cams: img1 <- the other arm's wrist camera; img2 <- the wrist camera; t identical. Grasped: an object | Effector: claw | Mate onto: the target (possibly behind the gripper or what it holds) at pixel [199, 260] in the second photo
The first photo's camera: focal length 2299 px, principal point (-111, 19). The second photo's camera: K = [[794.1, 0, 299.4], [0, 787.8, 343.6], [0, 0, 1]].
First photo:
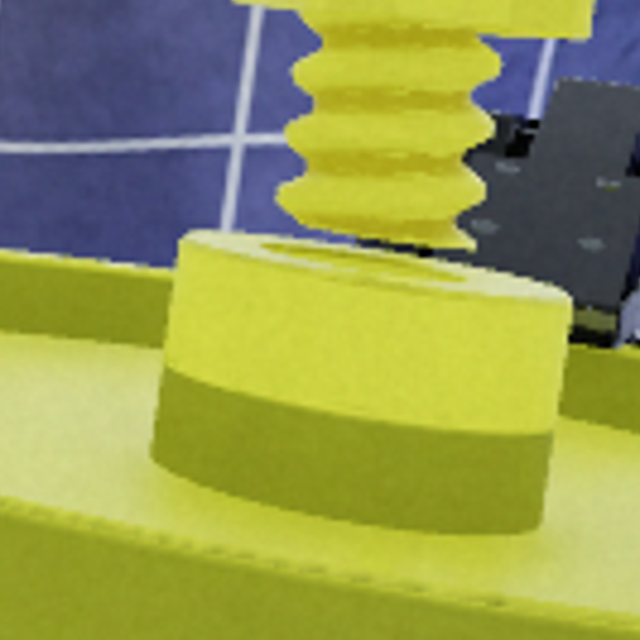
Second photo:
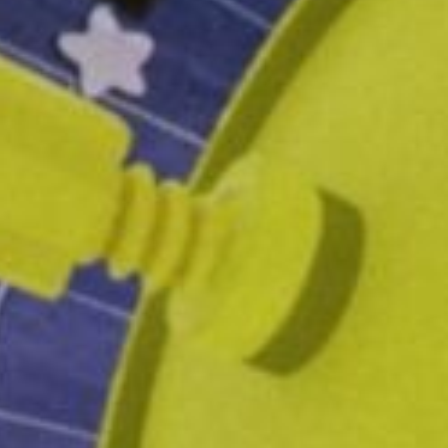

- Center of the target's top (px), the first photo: (383, 234)
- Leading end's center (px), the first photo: (374, 263)
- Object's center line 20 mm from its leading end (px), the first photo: (347, 447)
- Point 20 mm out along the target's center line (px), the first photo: (360, 413)
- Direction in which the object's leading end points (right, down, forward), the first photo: [0.14, -0.99, 0.00]
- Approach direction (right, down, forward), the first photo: [0.13, -0.99, 0.00]
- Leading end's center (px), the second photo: (210, 244)
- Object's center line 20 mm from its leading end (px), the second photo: (293, 281)
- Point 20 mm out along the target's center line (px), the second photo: (284, 298)
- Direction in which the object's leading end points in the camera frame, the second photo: [-0.84, -0.34, -0.42]
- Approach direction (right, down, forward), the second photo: [-0.83, -0.35, -0.43]
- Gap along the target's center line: 3 mm
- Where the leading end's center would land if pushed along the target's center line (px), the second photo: (199, 239)
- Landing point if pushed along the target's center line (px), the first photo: (377, 237)
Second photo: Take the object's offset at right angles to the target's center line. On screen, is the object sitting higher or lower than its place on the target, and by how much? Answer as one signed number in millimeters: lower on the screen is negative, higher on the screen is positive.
+4 mm
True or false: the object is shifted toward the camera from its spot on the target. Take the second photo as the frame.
False
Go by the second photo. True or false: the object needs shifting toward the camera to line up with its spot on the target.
True
